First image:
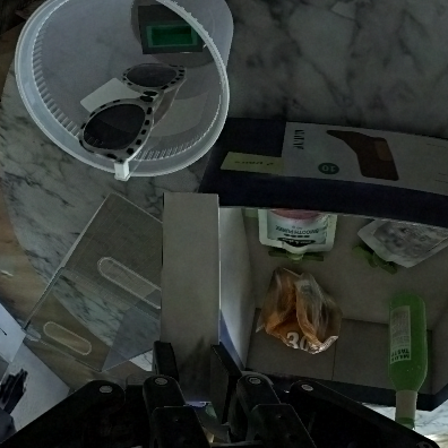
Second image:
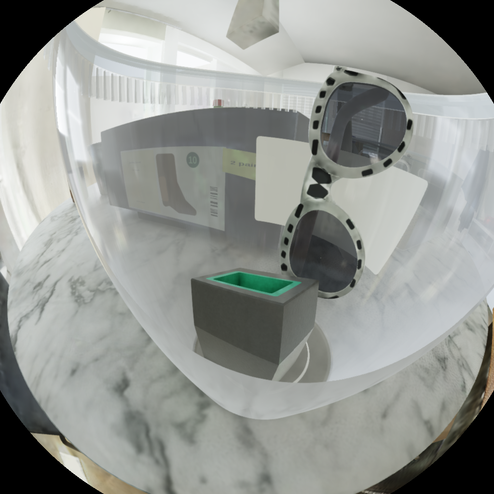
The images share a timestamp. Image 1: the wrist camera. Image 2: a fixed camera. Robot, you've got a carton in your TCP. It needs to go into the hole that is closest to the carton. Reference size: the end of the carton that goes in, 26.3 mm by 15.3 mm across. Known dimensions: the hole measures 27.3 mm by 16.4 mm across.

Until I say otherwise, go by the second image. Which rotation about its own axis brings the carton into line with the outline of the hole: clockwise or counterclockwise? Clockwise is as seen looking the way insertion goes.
Counterclockwise
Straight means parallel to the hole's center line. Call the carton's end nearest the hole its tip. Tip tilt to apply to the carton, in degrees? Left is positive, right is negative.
-5°
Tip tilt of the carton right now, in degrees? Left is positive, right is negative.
+5°
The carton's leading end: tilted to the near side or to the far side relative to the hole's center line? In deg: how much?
Near side, 1°
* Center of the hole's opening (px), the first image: [172, 35]
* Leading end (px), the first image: [189, 198]
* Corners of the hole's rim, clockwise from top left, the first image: [150, 27], [193, 26], [193, 43], [152, 45]
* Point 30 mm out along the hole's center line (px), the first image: [175, 63]
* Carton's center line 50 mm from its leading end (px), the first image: [189, 299]
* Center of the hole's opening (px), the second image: [252, 281]
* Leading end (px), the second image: [251, 33]
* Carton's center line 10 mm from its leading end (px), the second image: [253, 26]
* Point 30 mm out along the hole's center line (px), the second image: [253, 201]
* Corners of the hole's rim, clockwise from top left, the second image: [212, 279], [239, 272], [294, 282], [271, 293]
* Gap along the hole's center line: 129.5 mm
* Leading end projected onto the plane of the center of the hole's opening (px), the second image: [251, 281]
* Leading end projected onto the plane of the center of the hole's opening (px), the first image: [172, 35]
